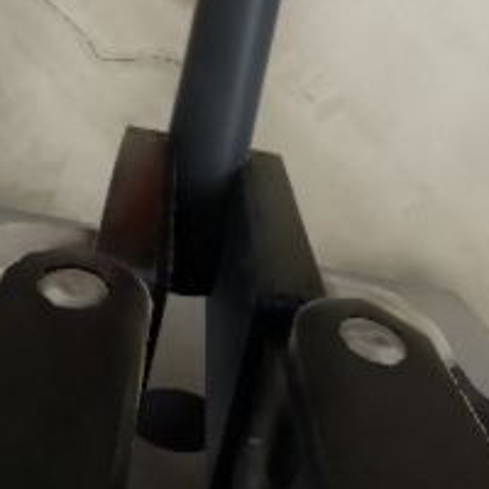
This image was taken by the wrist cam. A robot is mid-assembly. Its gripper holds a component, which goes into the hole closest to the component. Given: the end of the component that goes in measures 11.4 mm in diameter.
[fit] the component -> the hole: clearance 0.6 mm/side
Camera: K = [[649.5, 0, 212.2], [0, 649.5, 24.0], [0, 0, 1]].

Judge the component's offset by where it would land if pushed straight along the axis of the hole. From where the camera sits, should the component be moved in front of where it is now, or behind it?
in front
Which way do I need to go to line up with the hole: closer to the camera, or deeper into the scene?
Closer to the camera.
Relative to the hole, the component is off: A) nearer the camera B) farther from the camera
B
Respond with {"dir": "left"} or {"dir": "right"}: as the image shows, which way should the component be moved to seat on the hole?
{"dir": "right"}
